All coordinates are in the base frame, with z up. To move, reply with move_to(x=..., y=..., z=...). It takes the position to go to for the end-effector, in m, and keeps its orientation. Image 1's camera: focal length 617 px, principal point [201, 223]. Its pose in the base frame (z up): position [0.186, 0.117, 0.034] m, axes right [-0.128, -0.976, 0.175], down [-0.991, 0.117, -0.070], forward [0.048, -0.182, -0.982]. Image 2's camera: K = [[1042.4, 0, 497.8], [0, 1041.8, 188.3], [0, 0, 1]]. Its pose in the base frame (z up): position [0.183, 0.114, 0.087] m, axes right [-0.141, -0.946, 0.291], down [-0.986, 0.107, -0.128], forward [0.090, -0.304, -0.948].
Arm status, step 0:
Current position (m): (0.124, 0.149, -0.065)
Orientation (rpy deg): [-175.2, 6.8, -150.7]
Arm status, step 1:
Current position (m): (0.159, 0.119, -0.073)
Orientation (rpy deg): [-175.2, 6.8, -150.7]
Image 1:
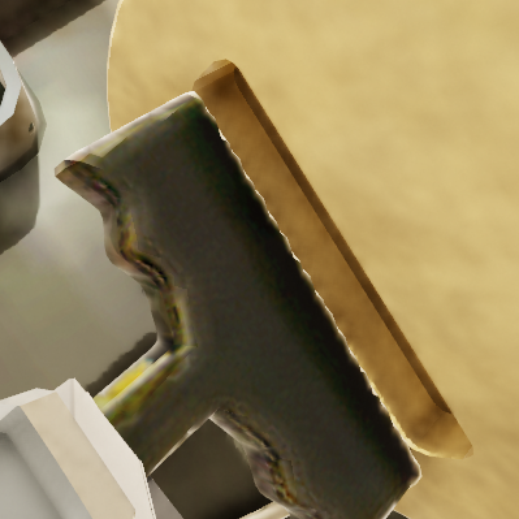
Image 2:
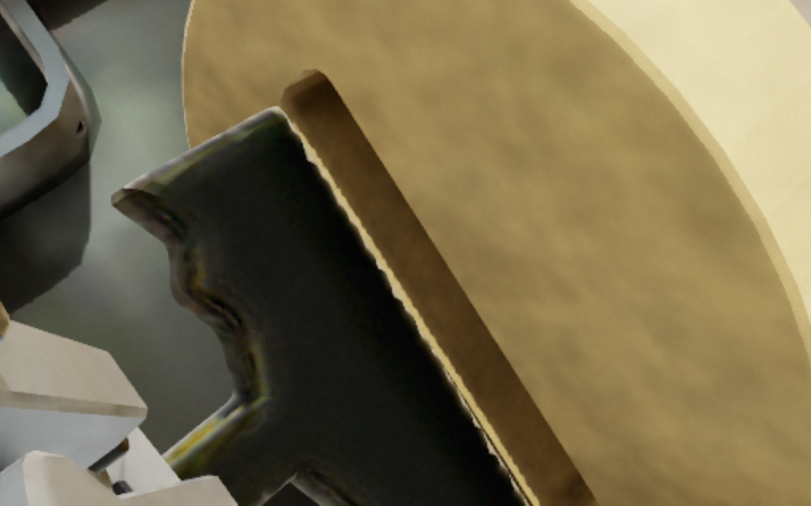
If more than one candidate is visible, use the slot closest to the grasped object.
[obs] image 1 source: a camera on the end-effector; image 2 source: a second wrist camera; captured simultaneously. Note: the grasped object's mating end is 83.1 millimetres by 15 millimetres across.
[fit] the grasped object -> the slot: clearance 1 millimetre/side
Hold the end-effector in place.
move_to(x=0.159, y=0.119, z=-0.073)
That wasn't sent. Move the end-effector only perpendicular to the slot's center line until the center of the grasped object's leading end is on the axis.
move_to(x=0.160, y=0.119, z=-0.071)
